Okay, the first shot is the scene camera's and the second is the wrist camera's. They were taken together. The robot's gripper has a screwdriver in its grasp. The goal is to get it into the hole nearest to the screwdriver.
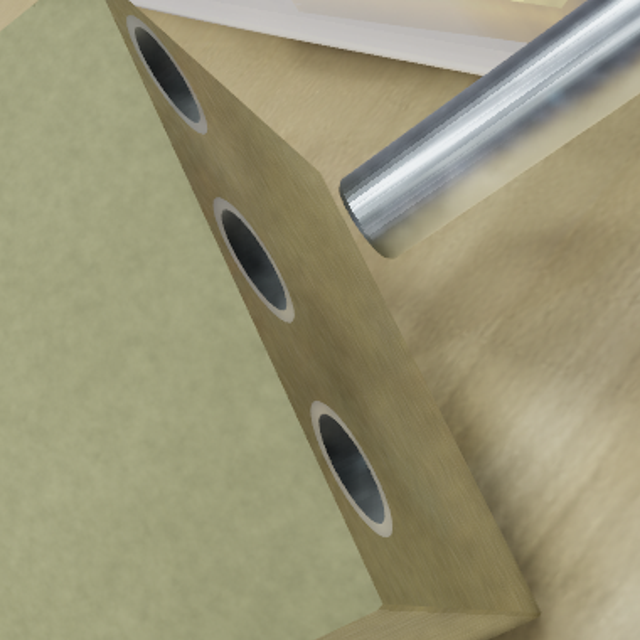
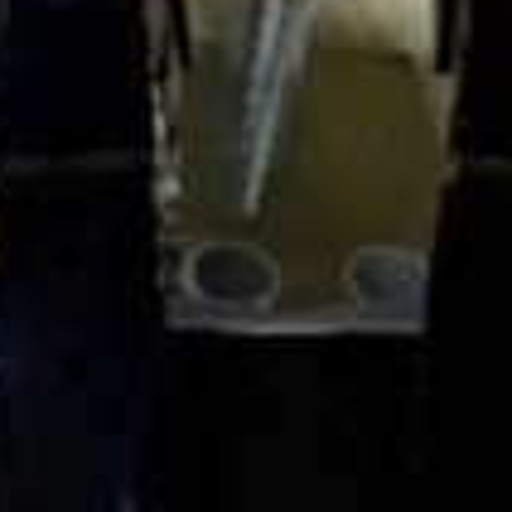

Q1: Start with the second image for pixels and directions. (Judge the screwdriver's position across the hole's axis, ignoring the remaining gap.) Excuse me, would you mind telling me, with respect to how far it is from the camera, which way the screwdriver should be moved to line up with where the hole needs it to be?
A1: Nearer the camera

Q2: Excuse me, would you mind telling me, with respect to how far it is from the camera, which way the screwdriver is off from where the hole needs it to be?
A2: Too far from the camera

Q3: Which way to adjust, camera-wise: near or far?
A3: Near.

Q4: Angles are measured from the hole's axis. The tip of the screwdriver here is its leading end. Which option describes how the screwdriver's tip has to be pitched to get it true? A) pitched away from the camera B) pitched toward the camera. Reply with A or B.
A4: B

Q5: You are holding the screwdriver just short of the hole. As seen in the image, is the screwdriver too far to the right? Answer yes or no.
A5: No
